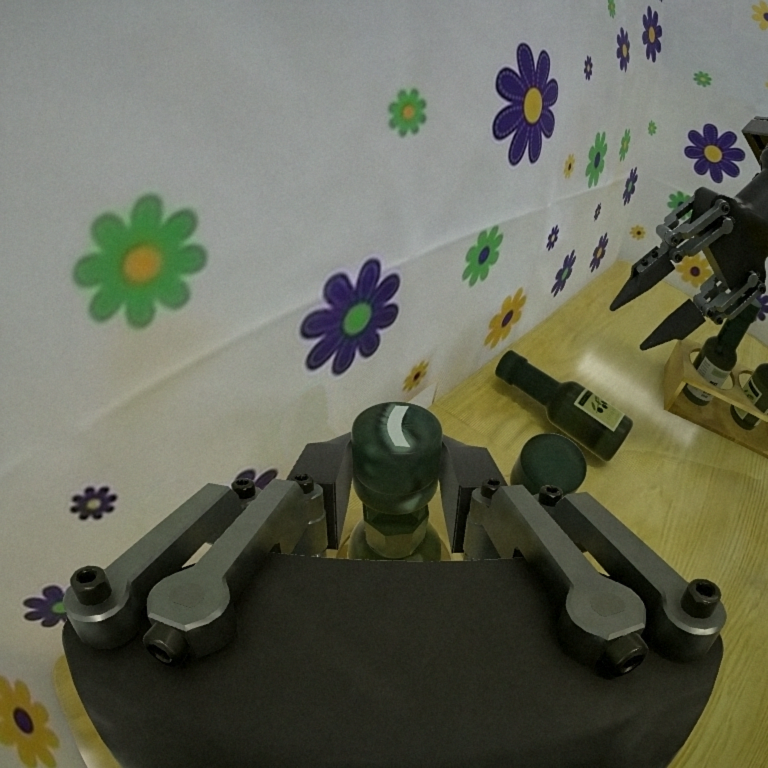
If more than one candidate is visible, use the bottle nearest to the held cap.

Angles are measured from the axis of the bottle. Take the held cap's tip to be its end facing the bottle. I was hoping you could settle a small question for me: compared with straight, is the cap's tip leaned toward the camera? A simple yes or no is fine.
Yes
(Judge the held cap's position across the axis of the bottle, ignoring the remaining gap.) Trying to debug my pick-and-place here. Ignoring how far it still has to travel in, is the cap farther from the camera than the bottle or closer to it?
Farther
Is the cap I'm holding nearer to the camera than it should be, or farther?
It's farther than it should be.
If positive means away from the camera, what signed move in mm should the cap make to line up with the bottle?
-6.3 mm
